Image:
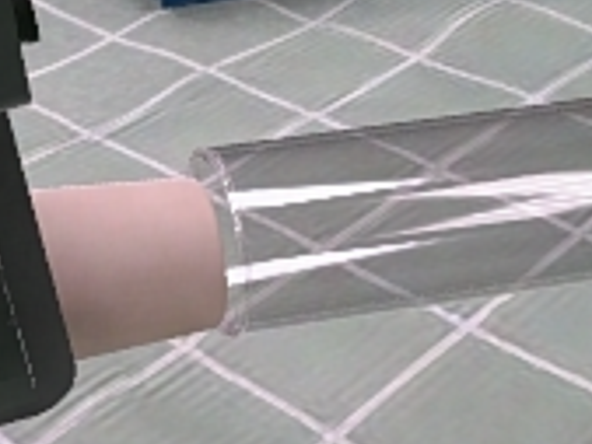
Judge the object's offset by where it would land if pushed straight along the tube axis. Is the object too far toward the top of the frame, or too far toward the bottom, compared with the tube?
Too far toward the bottom
